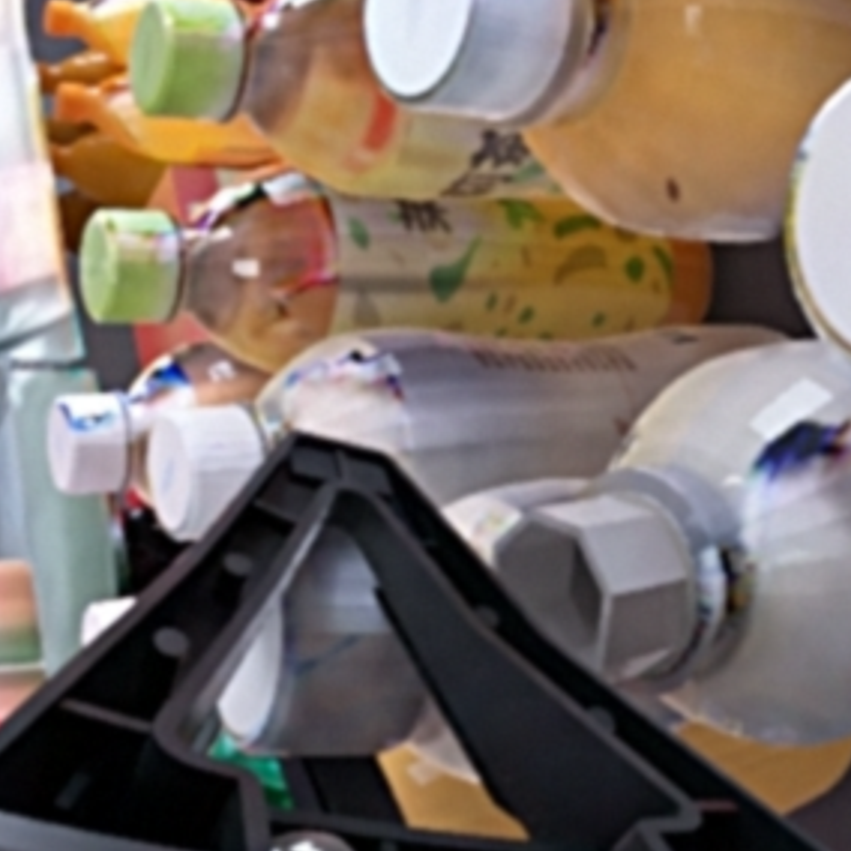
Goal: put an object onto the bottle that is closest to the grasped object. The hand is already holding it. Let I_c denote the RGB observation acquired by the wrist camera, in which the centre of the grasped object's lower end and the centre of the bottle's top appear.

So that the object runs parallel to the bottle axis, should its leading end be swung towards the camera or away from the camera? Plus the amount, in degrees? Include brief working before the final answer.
If it were straight, the object would be seen about 58° from end-on
It's seen about 65° from end-on
Its tail end leans 65 - 58 = 7° away from the camera, so its leading end points towards the camera
So: away, 7°

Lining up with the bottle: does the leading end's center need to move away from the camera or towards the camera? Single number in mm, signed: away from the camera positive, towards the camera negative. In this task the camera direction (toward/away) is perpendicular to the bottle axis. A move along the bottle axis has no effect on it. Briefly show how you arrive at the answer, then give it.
Leading end at (381, 629), bottle at (544, 601)
Gap along the axis ≈ 23.2 mm
Pushed straight on, it lands at (526, 603)
Its miss has a component of 18.8 px away from the camera
Scale that way ≈ 4.8 px/mm
Offset = 18.8 / 4.8 = 3.9 mm
So: -3.9

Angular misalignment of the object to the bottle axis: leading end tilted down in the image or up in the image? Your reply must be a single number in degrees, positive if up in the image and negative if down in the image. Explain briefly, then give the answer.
Leading end at (381, 629)
10 mm back along its center line: (306, 628)
If it were straight, that would be at (311, 640)
The difference has a component of 12.4 px up in the image
At about 8.28 px/mm, that's 12.4 / 8.28 = 1.5 mm
Its tail end leans asin(1.5 / 10) = 9° that way, so its leading end points down in the image
So: -9
